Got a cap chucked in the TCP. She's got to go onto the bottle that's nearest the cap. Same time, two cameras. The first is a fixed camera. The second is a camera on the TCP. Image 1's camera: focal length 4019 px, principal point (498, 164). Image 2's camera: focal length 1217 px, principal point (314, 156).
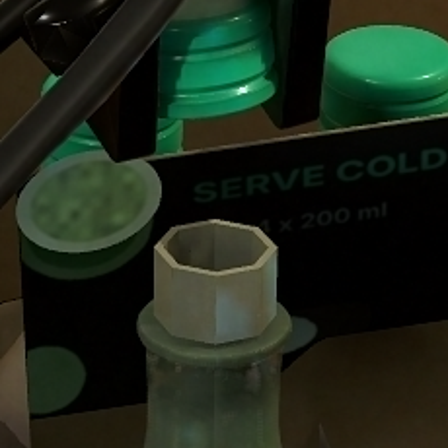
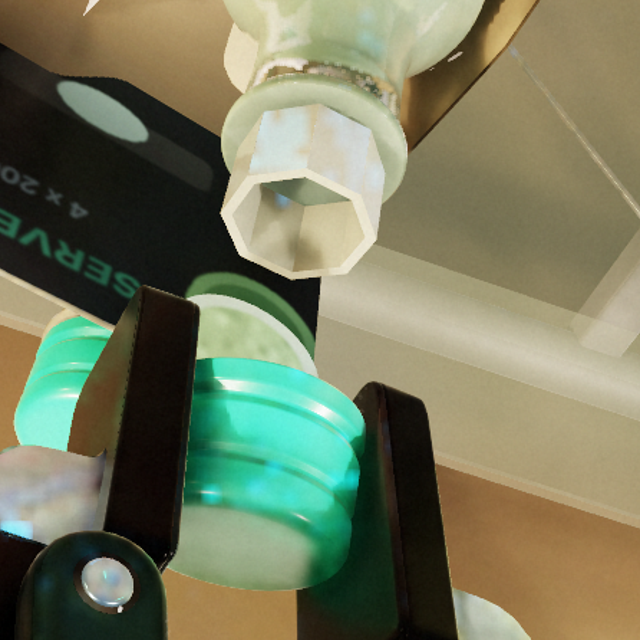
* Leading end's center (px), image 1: (201, 94)
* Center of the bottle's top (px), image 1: (215, 247)
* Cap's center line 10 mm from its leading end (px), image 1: (195, 37)
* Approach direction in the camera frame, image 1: [-0.05, 0.89, 0.44]
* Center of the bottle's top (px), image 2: (298, 226)
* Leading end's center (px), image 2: (257, 413)
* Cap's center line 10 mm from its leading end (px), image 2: (241, 492)
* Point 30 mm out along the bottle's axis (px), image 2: (261, 409)
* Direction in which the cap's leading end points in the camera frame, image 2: [0.15, -0.76, 0.63]
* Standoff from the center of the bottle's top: 27 mm
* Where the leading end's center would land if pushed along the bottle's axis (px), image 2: (291, 248)
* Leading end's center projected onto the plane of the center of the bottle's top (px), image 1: (199, 237)
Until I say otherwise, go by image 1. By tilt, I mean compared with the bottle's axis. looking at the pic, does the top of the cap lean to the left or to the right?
left
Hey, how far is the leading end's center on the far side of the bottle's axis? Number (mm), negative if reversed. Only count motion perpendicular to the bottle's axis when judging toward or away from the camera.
3
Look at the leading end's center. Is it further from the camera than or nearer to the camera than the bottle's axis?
Further
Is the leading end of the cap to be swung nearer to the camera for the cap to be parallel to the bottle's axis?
No
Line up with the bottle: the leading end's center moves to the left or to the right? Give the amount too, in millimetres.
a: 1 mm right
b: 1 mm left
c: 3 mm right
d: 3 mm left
c
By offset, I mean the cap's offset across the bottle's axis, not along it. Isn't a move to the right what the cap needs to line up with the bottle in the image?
Yes
